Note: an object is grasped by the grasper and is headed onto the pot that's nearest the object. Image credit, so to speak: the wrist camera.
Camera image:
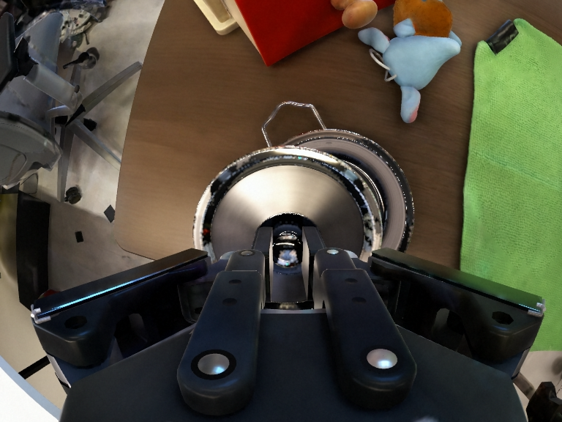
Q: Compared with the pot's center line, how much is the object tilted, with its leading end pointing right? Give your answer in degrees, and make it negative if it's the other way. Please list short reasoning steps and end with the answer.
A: Leading end at [287, 241]
10 mm back along its center line: [288, 251]
If it were straight, that would be at [285, 245]
The difference has a component of 2.3 px right
At about 2.06 px/mm, that's 2.3 / 2.06 = 1.1 mm
Its back end leans asin(1.1 / 10) = 6° that way, so its leading end points left
Answer: -6
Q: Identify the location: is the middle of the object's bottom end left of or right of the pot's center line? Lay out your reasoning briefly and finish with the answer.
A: Leading end at [287, 241], pot at [329, 217]
Gap along the axis ≈ 15.2 mm
Pushed straight on, it lands at [290, 236]
Its miss has a component of 38.7 px left
Scale that way ≈ 1.77 px/mm
Offset = 38.7 / 1.77 = 21.9 mm
Answer: Left
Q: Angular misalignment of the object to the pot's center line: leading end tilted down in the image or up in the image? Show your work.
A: Leading end at [287, 241]
10 mm back along its center line: [288, 251]
If it were straight, that would be at [285, 245]
The difference has a component of 5.7 px down in the image
At about 2.03 px/mm, that's 5.7 / 2.03 = 2.8 mm
Its back end leans asin(2.8 / 10) = 16° that way, so its leading end points up in the image
Answer: Up
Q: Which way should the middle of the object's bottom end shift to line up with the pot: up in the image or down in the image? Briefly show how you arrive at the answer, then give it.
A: Leading end at [287, 241], pot at [329, 217]
Gap along the axis ≈ 15.2 mm
Pushed straight on, it lands at [290, 236]
Its miss has a component of 20.0 px down in the image
Scale that way ≈ 1.76 px/mm
Offset = 20.0 / 1.76 = 11.4 mm
Answer: Up
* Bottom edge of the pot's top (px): [326, 301]
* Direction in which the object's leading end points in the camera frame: [0.01, -0.35, 0.94]
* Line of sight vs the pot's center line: 6°
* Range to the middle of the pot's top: 15.8 cm
